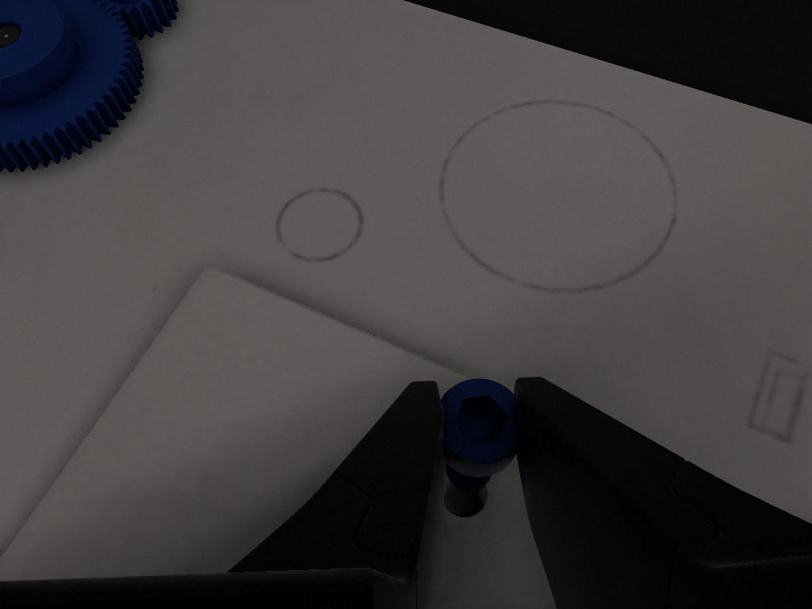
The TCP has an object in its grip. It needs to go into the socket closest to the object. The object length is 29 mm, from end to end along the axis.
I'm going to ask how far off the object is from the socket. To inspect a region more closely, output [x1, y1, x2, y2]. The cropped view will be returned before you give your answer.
[420, 410, 550, 540]
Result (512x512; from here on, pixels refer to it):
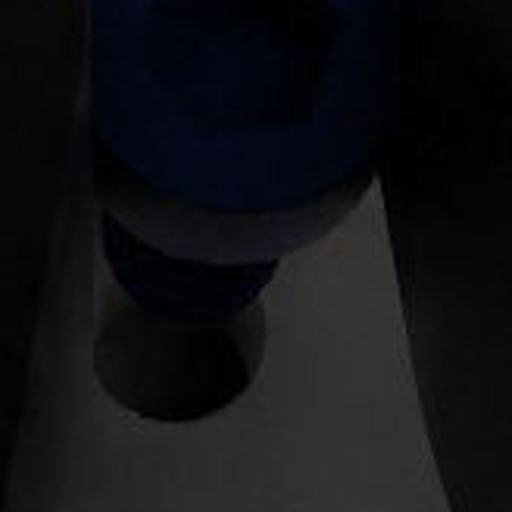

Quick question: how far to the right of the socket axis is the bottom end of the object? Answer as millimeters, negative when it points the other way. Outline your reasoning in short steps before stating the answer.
Bottom at (190, 231), socket at (172, 327)
Gap along the axis ≈ 12.5 mm
Pushed straight in, it lands at (182, 297)
Its miss has a component of 11.2 px to the right
Scale that way ≈ 20.24 px/mm
Offset = 11.2 / 20.24 = 0.6 mm
Answer: 0.6

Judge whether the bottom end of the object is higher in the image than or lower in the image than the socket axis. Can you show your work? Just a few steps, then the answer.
Bottom at (190, 231), socket at (172, 327)
Gap along the axis ≈ 12.5 mm
Pushed straight in, it lands at (182, 297)
Its miss has a component of 29.7 px toward the top of the picture
Scale that way ≈ 20.31 px/mm
Offset = 29.7 / 20.31 = 1.5 mm
Answer: Higher

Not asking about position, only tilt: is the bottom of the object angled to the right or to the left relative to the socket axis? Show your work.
Bottom at (190, 231)
20 mm back along its center line: (221, 103)
If it were straight, that would be at (207, 98)
The difference has a component of 14.1 px to the right
At about 25.42 px/mm, that's 14.1 / 25.42 = 0.6 mm
Its top leans asin(0.6 / 20) = 2° that way, so its bottom points to the left
Answer: Left
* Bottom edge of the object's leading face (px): (194, 324)
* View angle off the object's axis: 15°
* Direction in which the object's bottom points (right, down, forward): [0.02, 0.46, 0.89]
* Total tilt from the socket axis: 2°
